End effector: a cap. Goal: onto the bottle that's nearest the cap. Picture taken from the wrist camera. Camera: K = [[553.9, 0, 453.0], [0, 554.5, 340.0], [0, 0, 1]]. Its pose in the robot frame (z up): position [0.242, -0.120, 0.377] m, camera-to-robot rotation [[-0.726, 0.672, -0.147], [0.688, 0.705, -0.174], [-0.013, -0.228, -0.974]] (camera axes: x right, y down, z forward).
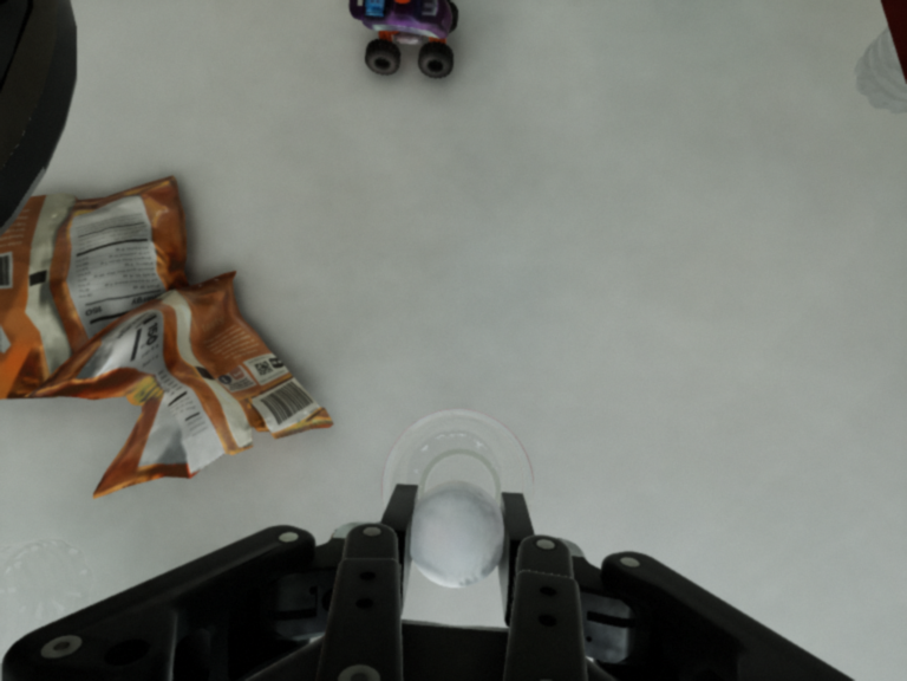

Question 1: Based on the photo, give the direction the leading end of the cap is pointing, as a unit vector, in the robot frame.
[-0.16, -0.15, -0.97]
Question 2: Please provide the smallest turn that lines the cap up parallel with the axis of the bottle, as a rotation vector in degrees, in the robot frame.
[9, -9, 0]
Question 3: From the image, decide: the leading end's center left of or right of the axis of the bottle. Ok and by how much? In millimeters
Left, 1.0 mm
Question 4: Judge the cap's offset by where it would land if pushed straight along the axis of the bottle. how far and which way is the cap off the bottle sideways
1.0 mm left
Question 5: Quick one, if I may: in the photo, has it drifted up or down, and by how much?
Down, 10.0 mm
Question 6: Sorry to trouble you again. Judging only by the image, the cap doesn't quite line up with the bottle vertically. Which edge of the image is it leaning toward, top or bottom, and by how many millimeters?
Bottom, 10.0 mm
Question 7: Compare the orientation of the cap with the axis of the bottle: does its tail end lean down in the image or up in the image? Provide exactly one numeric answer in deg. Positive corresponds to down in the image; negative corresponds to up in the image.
+13
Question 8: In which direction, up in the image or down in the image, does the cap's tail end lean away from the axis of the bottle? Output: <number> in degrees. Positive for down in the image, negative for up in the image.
+13
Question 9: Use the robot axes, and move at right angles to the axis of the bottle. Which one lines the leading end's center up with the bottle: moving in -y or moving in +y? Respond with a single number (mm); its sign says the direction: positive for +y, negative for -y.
-6.6
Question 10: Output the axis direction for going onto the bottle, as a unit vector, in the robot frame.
[0.00, 0.00, -1.00]
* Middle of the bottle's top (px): (459, 491)
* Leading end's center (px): (456, 527)
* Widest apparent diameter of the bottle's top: 73 px
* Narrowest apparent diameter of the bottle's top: 69 px
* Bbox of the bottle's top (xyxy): [425, 455, 495, 528]
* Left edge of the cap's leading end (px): (409, 526)
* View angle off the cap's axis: 18°
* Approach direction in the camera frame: [0.01, 0.23, 0.97]
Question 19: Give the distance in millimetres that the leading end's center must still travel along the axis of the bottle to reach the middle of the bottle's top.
Unclear from nearly end-on: roughly 0 to 12 mm. A side view would settle it.
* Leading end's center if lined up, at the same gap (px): (459, 492)
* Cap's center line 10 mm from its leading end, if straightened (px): (456, 530)
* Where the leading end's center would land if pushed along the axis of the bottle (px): (456, 524)
